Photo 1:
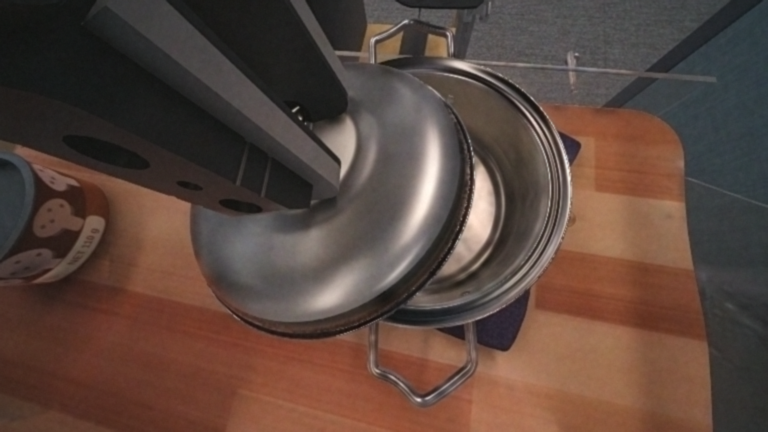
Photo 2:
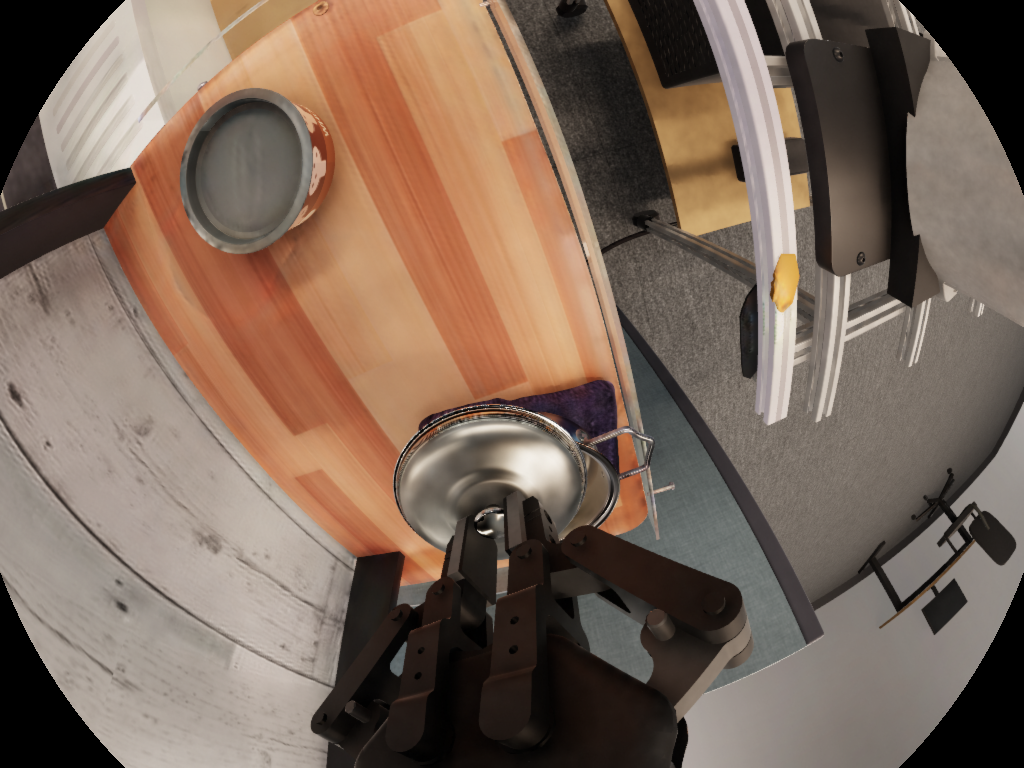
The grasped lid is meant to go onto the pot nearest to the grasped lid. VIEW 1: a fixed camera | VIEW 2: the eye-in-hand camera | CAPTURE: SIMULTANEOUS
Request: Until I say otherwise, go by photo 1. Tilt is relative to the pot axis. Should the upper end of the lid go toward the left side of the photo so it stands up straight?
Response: No

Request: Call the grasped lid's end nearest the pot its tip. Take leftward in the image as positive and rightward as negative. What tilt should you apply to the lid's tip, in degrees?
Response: 5°

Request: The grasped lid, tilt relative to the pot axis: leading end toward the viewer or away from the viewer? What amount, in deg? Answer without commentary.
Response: 10° toward

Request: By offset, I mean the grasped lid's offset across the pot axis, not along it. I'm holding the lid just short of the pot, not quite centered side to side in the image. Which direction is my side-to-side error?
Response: Leftward.
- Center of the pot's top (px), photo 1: (416, 175)
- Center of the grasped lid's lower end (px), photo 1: (320, 177)
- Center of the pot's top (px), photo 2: (528, 504)
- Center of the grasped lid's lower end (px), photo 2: (491, 492)
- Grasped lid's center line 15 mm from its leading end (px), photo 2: (493, 514)
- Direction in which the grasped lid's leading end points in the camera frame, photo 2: [-0.10, -0.37, 0.92]
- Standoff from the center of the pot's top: 11 mm
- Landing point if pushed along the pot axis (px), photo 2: (490, 475)
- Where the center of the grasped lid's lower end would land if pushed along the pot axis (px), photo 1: (331, 189)

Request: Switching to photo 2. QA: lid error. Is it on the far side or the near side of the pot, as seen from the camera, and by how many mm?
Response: Near side, 25 mm
